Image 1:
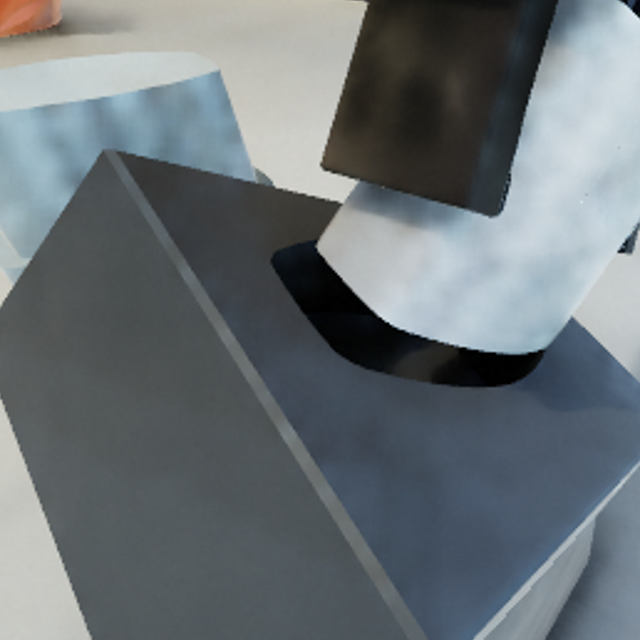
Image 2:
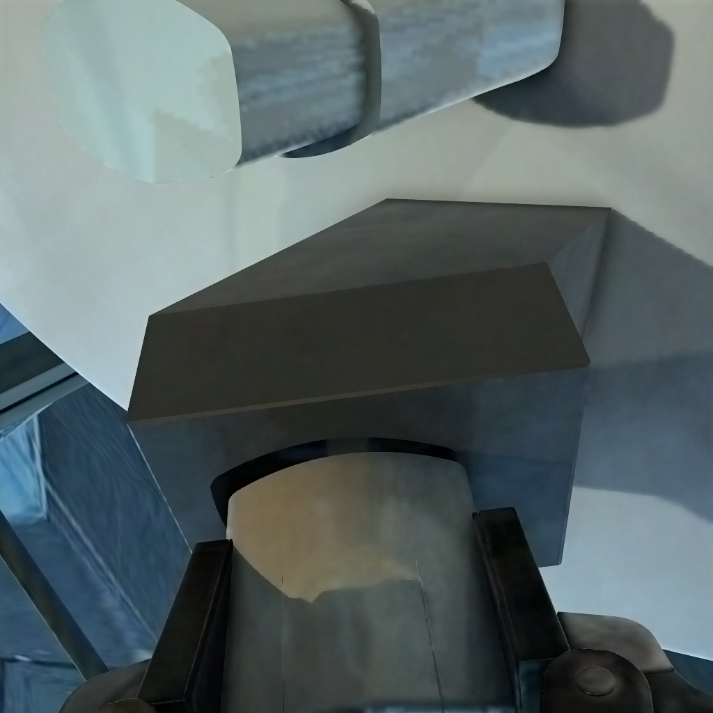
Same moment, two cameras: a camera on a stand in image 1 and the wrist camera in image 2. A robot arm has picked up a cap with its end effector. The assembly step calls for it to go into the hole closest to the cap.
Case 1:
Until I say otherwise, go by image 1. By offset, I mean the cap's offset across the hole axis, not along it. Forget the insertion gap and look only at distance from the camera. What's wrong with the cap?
Too far from the camera.

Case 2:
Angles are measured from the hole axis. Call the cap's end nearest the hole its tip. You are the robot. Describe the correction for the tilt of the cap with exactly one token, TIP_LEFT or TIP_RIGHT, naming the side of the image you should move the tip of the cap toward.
TIP_LEFT

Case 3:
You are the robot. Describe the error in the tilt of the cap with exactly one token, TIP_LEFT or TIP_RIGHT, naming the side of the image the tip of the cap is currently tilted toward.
TIP_RIGHT

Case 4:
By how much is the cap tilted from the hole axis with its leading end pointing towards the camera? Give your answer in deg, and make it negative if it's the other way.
2
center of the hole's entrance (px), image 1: [440, 306]
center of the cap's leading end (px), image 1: [460, 292]
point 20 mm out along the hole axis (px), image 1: [517, 206]
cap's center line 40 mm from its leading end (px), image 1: [605, 82]
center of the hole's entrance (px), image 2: [339, 495]
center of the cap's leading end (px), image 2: [351, 507]
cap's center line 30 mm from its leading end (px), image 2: [362, 657]
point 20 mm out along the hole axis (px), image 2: [344, 589]
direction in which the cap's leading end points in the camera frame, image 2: [-0.07, -0.63, 0.78]
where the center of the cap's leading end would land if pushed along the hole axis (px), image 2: [350, 494]
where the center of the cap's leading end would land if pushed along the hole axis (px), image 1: [449, 307]
